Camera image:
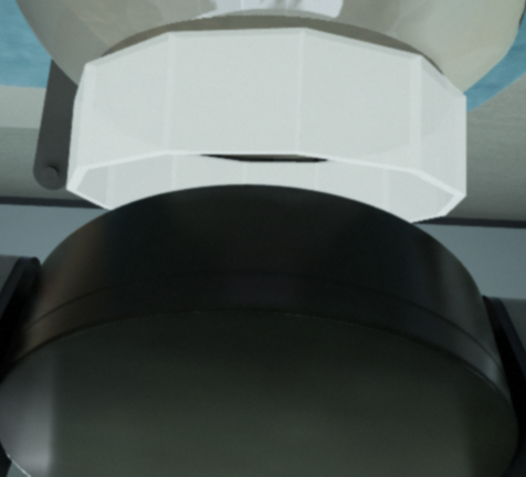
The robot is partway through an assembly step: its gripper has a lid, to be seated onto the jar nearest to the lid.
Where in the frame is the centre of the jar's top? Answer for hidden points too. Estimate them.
(261,204)
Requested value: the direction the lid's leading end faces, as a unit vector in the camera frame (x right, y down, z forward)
[0.05, -0.72, 0.69]
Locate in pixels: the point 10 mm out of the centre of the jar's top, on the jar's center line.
(258,269)
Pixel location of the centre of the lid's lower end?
(252,348)
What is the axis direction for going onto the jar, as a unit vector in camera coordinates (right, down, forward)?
[0.04, -0.99, 0.13]
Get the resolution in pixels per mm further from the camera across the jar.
1.2
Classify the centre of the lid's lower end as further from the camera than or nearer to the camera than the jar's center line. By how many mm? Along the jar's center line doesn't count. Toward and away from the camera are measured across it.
0.5 mm nearer
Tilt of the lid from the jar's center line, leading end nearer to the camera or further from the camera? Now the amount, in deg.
36.1° further
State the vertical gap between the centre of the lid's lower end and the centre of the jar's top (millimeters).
21.9
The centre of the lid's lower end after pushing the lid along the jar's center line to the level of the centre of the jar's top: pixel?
(258,203)
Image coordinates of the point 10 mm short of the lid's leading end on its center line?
(250,411)
